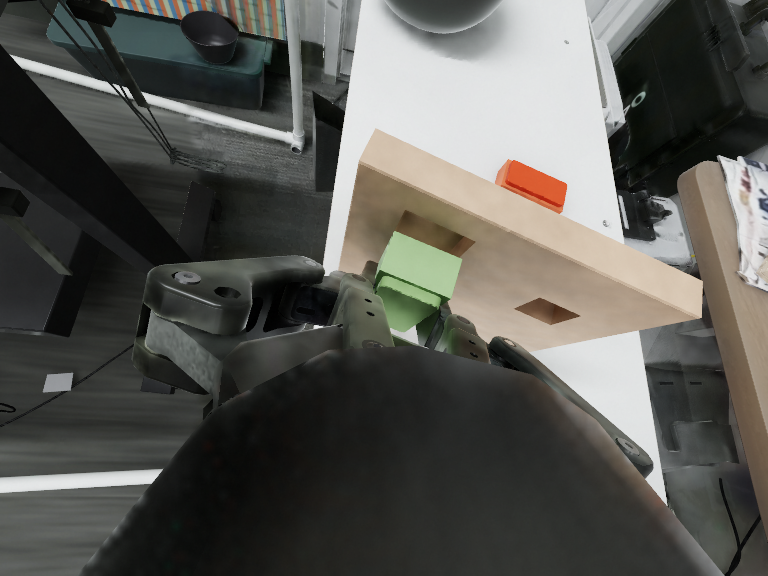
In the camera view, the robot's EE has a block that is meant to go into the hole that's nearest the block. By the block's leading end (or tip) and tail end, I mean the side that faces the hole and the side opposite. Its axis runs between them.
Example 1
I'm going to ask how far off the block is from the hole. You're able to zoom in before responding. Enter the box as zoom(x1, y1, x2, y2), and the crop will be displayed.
zoom(360, 140, 570, 350)
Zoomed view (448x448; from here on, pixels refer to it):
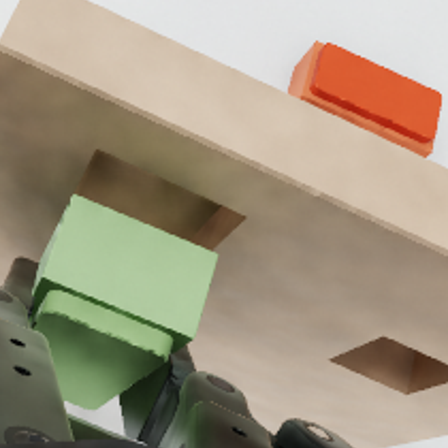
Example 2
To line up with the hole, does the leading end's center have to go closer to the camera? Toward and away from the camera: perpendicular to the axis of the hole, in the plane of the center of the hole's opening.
yes
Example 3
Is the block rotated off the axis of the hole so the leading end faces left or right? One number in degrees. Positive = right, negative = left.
-2
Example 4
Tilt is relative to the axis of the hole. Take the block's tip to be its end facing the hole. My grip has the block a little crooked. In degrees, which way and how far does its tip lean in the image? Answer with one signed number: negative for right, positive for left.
2°
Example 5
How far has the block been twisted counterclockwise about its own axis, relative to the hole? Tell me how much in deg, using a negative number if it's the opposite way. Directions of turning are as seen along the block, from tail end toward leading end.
0
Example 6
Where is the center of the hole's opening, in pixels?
(124, 246)
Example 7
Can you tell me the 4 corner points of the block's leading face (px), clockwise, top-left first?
(73, 193), (219, 254), (125, 339), (21, 297)
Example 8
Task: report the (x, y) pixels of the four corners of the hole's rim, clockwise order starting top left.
(96, 148), (247, 217), (144, 314), (37, 267)
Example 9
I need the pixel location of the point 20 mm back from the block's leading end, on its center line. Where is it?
(78, 354)
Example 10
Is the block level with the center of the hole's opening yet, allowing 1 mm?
no
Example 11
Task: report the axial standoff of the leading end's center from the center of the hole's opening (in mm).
8.8 mm
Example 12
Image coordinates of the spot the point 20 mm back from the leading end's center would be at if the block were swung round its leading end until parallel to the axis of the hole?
(75, 353)
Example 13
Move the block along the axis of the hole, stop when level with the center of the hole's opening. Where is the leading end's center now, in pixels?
(115, 249)
